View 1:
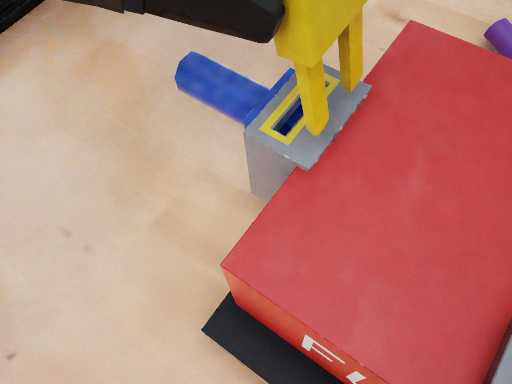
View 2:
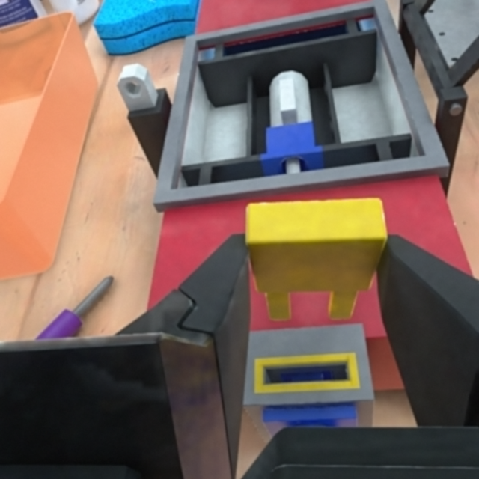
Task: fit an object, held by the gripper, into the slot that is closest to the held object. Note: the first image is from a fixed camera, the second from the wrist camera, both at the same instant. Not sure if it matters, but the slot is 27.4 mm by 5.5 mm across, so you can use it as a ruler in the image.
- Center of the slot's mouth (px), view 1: [300, 104]
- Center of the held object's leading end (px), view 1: [335, 108]
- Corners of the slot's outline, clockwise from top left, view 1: [314, 74], [330, 82], [285, 136], [269, 127]
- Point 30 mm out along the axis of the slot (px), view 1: [305, 35]
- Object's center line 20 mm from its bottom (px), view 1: [331, 61]
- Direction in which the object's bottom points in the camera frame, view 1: [0.22, 0.47, 0.86]
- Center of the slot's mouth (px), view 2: [305, 372]
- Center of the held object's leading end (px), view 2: [309, 317]
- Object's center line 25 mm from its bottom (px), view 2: [310, 286]
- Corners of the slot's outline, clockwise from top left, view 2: [263, 365], [347, 360], [350, 380], [263, 384]
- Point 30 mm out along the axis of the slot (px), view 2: [294, 331]
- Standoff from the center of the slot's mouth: 10.8 mm
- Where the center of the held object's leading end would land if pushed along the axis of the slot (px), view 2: [312, 332]
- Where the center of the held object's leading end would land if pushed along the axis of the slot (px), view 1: [332, 129]

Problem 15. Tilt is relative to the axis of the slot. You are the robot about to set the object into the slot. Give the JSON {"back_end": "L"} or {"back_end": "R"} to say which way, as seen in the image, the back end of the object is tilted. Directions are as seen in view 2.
{"back_end": "R"}

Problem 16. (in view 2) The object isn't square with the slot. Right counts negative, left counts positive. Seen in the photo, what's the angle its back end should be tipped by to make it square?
4°

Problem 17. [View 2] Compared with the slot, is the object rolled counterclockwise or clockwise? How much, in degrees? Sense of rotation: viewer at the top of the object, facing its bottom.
1° clockwise

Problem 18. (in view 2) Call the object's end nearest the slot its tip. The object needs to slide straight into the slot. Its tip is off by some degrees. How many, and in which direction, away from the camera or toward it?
9 degrees, away from the camera.

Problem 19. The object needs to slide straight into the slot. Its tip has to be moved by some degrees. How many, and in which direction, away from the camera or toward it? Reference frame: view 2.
9 degrees, toward the camera.

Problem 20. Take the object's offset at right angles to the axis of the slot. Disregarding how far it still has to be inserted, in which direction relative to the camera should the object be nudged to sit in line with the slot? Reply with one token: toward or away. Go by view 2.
toward

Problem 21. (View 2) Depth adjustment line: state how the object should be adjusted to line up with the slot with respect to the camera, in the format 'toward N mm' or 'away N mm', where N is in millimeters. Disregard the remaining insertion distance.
toward 14.1 mm
